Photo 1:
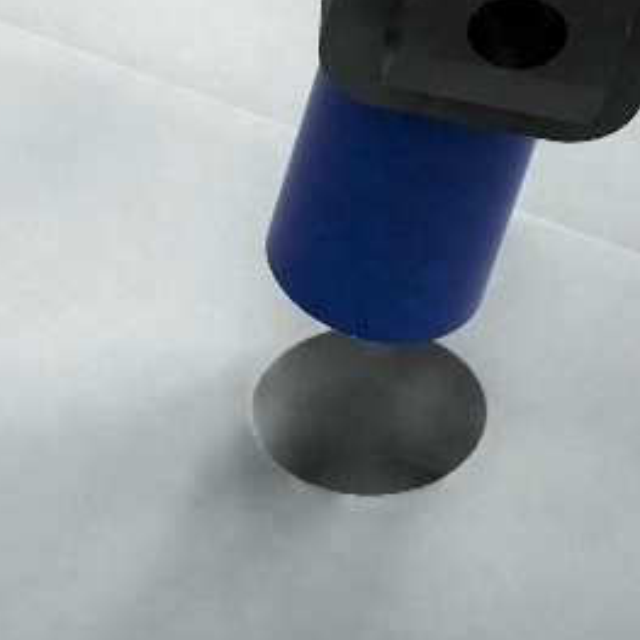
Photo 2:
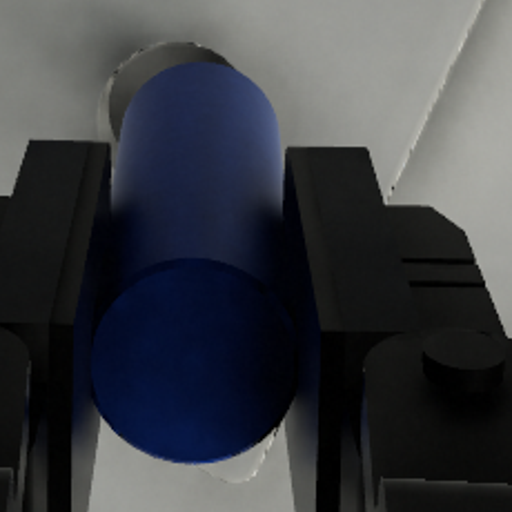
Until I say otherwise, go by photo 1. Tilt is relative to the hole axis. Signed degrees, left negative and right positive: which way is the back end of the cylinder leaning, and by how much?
+12°
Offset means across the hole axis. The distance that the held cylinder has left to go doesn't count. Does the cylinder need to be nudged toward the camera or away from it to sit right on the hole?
Toward it
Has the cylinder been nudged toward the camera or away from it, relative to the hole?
Away from it
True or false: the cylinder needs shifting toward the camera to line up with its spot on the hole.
True
